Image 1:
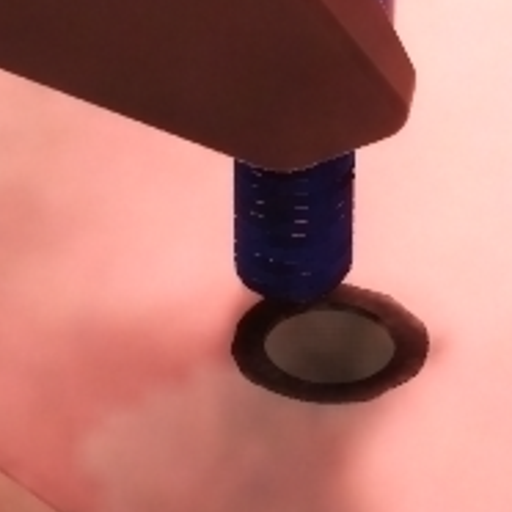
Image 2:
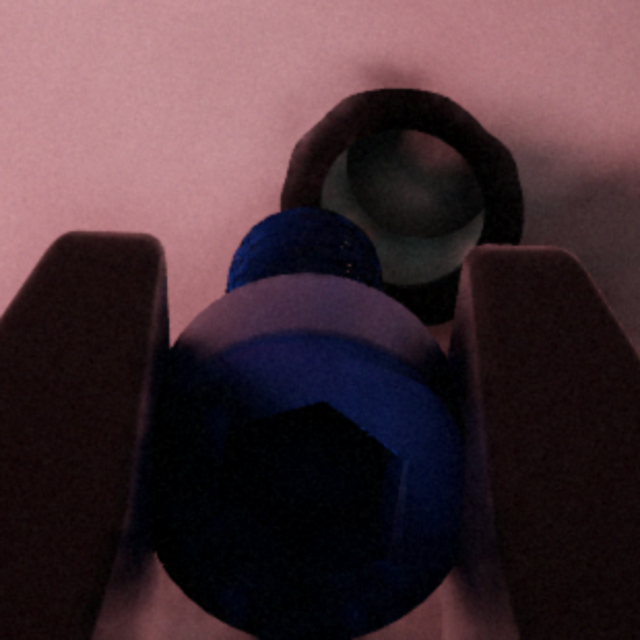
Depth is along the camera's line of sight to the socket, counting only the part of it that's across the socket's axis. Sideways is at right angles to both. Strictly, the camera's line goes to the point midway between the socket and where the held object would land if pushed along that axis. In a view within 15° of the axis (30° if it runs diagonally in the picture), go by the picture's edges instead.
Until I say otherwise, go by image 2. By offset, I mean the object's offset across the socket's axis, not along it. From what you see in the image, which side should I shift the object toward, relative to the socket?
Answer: The right
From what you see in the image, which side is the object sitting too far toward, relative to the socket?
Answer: The left
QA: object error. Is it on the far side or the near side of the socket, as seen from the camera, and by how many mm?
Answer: Far side, 5 mm
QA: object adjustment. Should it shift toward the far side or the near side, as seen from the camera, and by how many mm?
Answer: Near side, 5 mm
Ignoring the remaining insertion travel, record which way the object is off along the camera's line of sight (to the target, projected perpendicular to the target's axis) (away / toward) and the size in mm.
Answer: Away, 5 mm
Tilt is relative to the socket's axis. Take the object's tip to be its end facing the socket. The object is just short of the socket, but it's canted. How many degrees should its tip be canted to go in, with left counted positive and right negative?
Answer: -9°
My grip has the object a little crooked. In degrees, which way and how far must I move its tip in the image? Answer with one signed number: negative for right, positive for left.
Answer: -9°
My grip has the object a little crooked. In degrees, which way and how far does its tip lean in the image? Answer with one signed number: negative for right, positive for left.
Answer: 9°
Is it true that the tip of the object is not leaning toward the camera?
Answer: Yes
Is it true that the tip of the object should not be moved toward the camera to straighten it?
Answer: No
